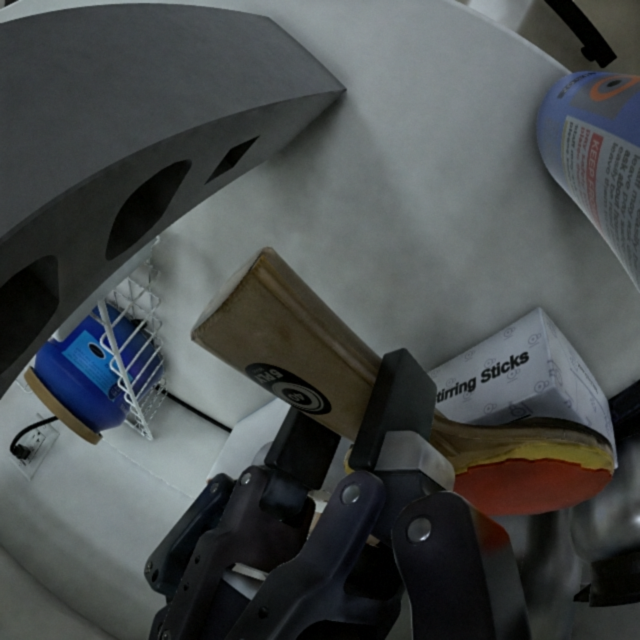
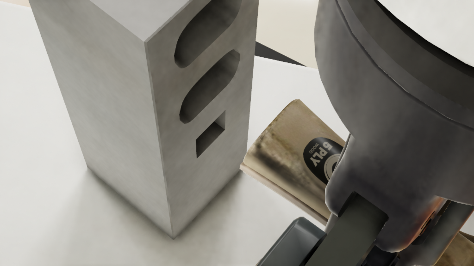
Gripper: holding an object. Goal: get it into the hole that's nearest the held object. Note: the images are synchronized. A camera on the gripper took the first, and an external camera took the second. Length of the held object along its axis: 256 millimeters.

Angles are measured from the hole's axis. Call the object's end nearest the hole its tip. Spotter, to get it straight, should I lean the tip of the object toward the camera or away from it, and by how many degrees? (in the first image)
Away from the camera, 2°
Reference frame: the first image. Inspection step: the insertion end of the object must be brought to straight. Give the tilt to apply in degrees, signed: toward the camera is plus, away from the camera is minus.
-2°
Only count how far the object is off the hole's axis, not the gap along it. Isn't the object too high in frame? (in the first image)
No
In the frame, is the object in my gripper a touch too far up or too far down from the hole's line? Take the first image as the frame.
down
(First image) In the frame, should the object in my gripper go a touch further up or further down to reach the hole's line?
up
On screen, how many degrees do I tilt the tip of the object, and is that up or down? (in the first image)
3°, up
